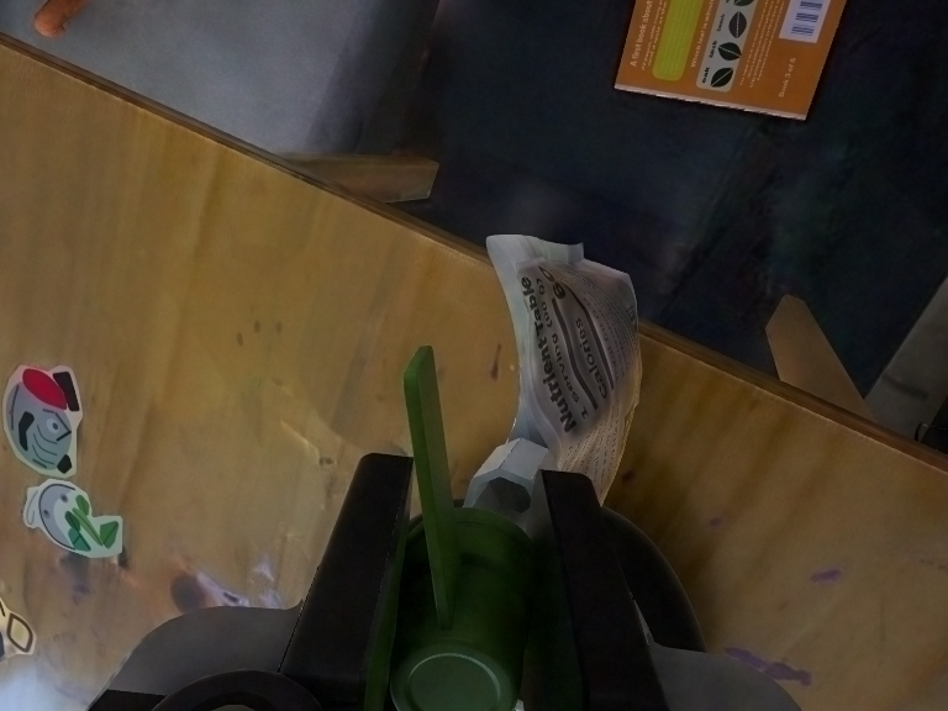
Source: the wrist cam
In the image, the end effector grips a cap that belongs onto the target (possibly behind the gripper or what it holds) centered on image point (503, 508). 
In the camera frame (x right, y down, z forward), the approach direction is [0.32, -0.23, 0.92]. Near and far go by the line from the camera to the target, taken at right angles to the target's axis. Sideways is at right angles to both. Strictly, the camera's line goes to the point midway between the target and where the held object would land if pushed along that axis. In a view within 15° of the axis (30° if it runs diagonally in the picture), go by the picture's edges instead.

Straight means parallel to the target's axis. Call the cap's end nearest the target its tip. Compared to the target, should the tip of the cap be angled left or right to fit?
Right.
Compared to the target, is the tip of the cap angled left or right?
Left.
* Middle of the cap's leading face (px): (470, 567)
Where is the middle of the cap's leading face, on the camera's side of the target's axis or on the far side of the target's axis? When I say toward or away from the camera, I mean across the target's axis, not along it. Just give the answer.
Far side
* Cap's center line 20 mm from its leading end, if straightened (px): (404, 678)
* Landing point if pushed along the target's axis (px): (498, 520)
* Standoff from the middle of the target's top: 13 mm
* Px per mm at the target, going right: 7.0
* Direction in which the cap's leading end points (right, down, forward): [0.09, -0.29, 0.95]
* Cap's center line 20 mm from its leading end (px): (450, 693)
